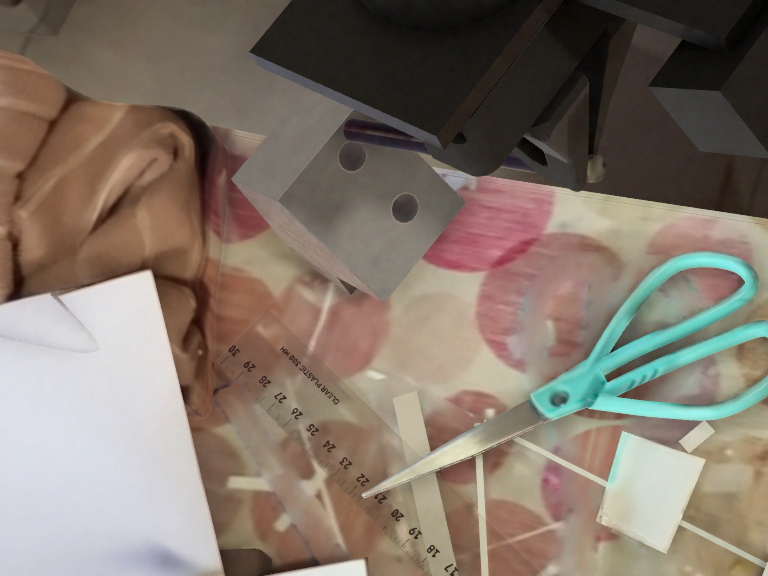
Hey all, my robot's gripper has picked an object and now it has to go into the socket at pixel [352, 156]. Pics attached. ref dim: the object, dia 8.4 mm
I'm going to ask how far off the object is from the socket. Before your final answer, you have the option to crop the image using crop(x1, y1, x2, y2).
crop(280, 50, 430, 200)
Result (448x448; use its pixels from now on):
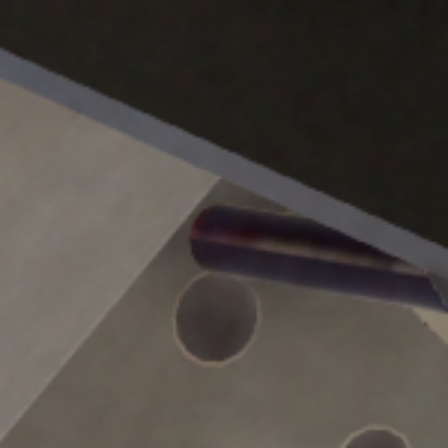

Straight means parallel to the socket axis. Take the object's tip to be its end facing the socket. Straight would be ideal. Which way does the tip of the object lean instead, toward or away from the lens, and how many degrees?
Toward the lens, 3°

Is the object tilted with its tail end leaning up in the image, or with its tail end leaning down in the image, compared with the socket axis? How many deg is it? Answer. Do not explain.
6 deg up

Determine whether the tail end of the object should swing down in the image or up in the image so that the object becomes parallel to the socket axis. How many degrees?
6 deg down

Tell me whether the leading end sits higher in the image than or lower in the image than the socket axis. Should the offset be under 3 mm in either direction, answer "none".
Higher

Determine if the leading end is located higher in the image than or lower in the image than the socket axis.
Higher

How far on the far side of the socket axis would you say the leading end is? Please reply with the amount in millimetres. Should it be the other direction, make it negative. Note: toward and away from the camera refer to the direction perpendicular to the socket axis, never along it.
-6

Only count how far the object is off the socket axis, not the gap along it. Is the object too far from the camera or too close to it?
Too close to the camera, by 6 mm.

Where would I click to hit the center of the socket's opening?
(216, 317)

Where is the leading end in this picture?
(217, 238)

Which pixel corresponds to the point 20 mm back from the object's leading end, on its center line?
(307, 252)

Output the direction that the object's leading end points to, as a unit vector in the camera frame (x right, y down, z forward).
[-0.54, -0.16, 0.83]

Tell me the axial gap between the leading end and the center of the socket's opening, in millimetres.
5

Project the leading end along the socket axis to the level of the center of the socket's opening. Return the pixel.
(199, 231)
